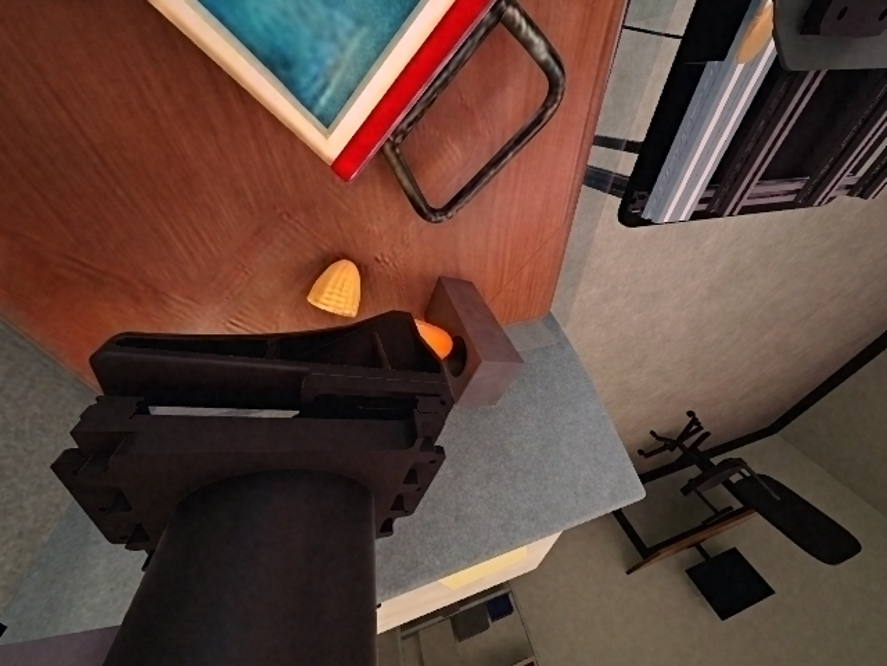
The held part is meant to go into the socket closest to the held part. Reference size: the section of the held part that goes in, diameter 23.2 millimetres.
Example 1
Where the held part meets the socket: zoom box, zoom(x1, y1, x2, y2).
zoom(380, 280, 520, 420)
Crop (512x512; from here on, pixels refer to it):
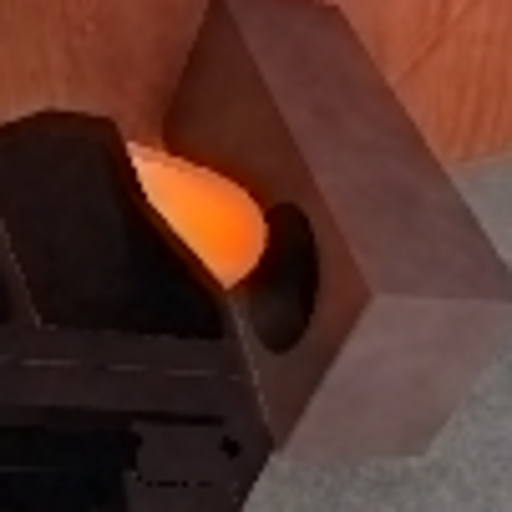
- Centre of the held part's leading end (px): [260, 235]
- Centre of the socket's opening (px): [279, 277]
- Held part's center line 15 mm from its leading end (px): [188, 233]
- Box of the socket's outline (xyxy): [245, 201, 318, 354]
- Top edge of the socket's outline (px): [284, 200]
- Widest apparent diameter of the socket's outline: 153 px
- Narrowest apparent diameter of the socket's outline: 72 px
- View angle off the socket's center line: 62 degrees
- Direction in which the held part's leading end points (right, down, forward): [0.89, 0.04, 0.46]
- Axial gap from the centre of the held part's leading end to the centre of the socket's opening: 0.0027 m
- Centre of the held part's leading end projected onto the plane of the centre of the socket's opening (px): [273, 236]
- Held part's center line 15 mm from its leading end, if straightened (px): [187, 229]
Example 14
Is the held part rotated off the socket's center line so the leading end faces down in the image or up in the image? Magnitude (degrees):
Up, 3 degrees
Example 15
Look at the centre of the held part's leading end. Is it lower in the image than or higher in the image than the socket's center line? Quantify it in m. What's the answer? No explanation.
Higher, 0.0076 m
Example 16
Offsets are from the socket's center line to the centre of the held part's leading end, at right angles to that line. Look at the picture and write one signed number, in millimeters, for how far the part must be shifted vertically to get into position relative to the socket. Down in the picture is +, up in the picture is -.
+7.6 mm
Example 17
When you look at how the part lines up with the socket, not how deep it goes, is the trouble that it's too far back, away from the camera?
Yes
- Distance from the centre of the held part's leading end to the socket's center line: 0.0085 m
